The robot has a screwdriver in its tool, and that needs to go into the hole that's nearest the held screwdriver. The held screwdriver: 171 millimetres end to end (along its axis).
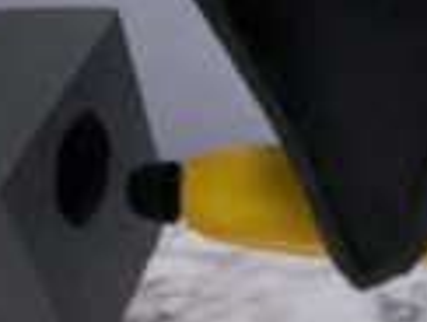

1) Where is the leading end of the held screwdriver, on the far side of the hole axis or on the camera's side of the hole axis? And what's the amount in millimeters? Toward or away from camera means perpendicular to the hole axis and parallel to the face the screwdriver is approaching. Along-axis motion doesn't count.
far side, 1.0 mm
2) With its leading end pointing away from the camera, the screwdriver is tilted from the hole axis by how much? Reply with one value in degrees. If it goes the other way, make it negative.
2
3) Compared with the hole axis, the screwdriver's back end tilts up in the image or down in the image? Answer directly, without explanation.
up
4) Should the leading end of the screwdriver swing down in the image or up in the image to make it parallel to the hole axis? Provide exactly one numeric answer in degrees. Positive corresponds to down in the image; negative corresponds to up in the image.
-5
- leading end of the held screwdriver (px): (132, 191)
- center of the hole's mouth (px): (84, 170)
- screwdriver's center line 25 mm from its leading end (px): (255, 196)
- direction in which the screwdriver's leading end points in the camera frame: [-0.86, -0.08, 0.51]
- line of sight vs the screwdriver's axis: 65 degrees
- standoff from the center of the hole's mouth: 10.6 mm
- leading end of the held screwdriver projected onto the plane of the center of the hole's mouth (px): (85, 185)
